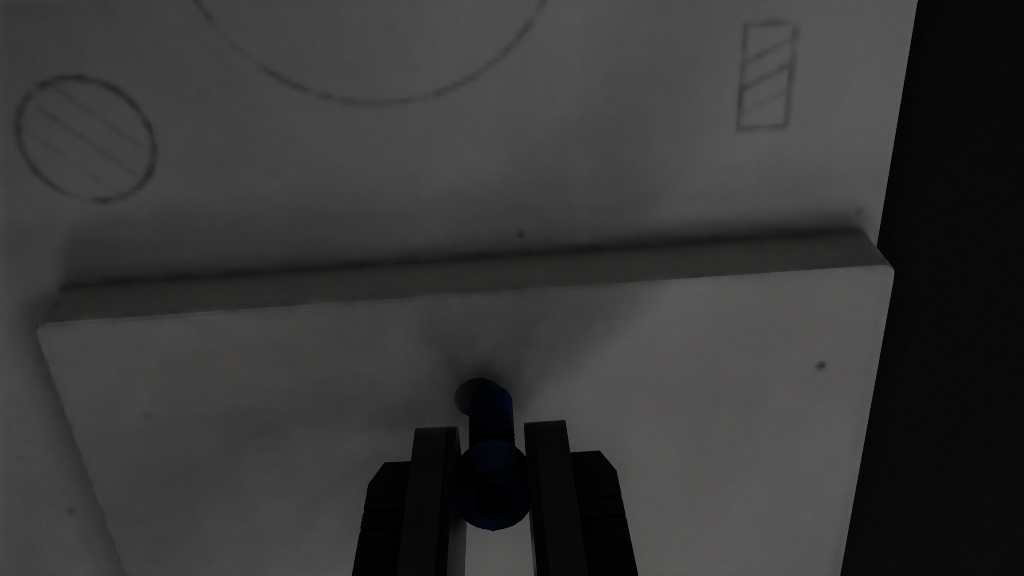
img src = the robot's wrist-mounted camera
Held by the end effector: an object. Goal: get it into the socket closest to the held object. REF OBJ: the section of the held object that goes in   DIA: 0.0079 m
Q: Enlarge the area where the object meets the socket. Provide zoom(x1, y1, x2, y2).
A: zoom(390, 330, 610, 550)
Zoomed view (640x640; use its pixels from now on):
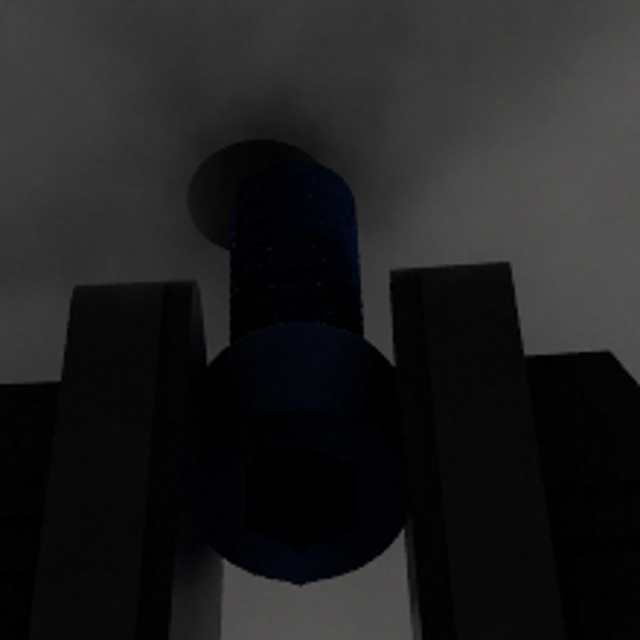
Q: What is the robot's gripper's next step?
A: Tilt the object's rear end 3° away from the viewer, pivoting on its leading end. Shift the object 2.1 mm to the left. Then guide it straight in.
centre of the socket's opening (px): (259, 199)
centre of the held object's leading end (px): (293, 207)
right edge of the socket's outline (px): (330, 195)
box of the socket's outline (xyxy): [189, 142, 329, 255]
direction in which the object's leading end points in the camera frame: [-0.04, -0.47, 0.88]
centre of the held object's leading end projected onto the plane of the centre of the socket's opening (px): (292, 193)
